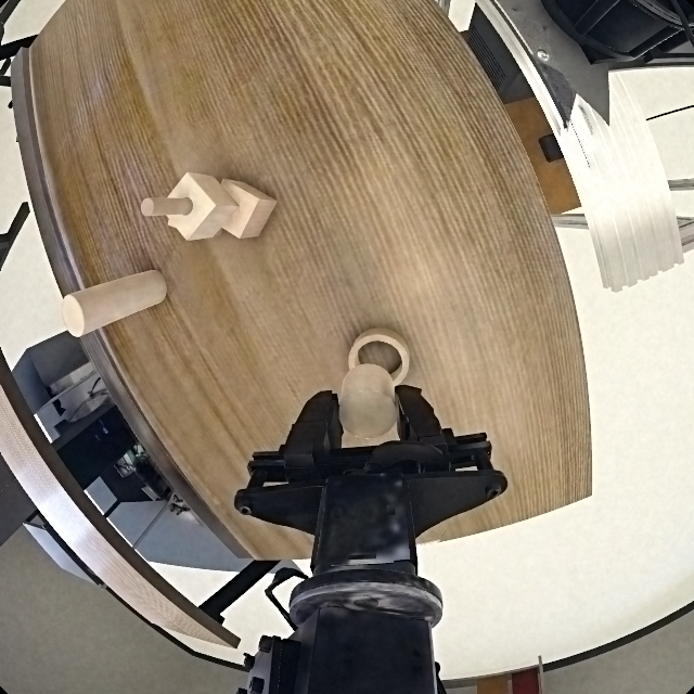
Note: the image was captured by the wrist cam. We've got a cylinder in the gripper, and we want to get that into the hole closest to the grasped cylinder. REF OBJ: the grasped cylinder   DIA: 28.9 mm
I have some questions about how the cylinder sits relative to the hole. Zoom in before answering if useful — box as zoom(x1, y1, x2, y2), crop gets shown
zoom(300, 300, 450, 450)
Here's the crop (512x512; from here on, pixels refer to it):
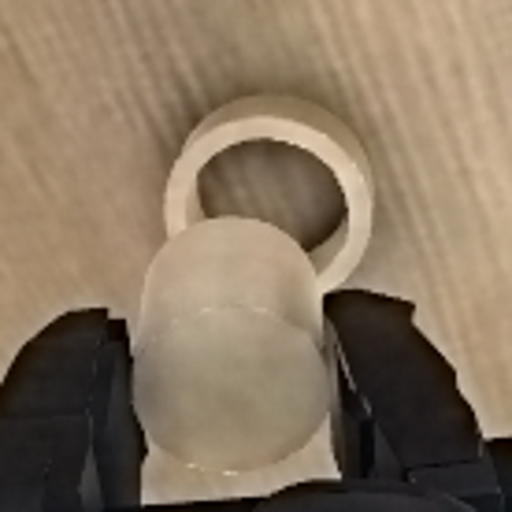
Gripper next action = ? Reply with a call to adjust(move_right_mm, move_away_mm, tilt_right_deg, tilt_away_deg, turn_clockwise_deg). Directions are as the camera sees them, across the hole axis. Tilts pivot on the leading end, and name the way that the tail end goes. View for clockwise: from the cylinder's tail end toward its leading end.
adjust(2.5, 1.0, -7, 1, 0)
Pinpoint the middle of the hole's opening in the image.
(266, 216)
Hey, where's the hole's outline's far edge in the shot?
(247, 287)
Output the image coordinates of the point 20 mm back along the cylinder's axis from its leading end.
(231, 358)
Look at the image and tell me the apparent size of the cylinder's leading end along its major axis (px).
175 px
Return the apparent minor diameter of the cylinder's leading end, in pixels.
154 px
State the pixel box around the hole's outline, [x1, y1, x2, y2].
[185, 139, 348, 289]
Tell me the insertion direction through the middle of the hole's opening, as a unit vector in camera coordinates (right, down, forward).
[0.18, -0.35, 0.92]
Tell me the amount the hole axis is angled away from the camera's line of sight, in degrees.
24°
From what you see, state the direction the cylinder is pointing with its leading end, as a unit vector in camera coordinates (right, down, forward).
[0.05, -0.36, 0.93]
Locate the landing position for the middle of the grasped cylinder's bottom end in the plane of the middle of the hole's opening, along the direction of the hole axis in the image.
(255, 209)
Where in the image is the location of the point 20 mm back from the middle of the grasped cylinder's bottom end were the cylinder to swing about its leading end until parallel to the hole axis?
(213, 357)
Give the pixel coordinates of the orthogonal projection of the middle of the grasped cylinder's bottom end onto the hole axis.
(244, 305)
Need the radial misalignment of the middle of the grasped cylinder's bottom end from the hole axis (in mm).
2.7 mm
